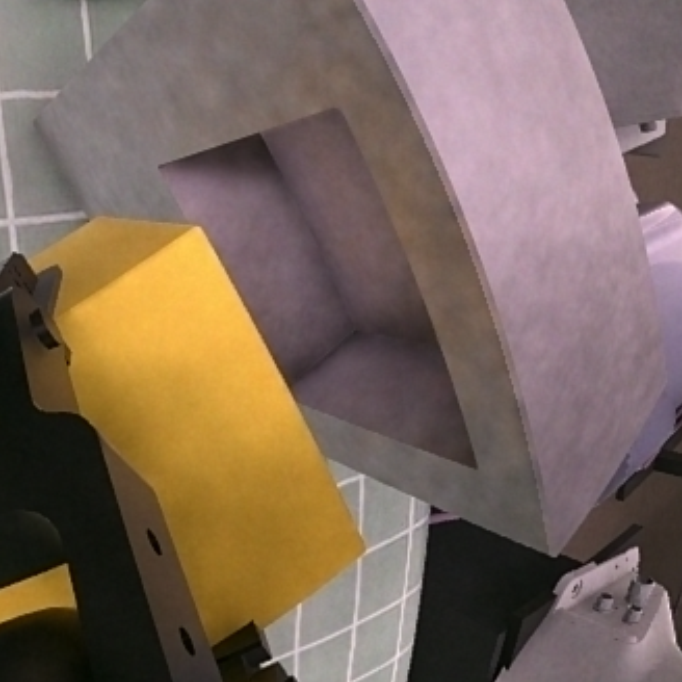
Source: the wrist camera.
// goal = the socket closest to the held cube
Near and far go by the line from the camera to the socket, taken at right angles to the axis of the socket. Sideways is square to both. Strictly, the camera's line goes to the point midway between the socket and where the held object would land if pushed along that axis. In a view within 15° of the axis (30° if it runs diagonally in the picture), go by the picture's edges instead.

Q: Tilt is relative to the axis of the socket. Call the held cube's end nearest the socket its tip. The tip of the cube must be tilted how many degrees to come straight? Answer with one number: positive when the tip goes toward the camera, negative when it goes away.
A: -6°
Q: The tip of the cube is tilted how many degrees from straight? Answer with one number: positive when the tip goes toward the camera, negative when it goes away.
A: +6°
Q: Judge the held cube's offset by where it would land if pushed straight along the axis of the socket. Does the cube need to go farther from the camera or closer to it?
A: Closer to the camera, by 7 mm.
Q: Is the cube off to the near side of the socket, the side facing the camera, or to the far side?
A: far
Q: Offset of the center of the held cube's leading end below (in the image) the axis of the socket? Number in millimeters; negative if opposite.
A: 1
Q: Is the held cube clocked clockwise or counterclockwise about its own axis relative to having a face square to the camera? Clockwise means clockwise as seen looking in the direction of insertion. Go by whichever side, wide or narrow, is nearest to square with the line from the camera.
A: clockwise
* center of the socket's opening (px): x=302, y=296
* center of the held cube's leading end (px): x=220, y=363
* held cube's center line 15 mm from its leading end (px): x=160, y=404
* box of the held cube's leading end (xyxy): [99, 214, 372, 553]
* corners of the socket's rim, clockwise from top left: x=156, y=166, x=338, y=105, x=483, y=471, x=280, y=397
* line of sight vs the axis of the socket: 63°
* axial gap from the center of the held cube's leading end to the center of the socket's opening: 21 mm
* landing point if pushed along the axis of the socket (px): x=293, y=307
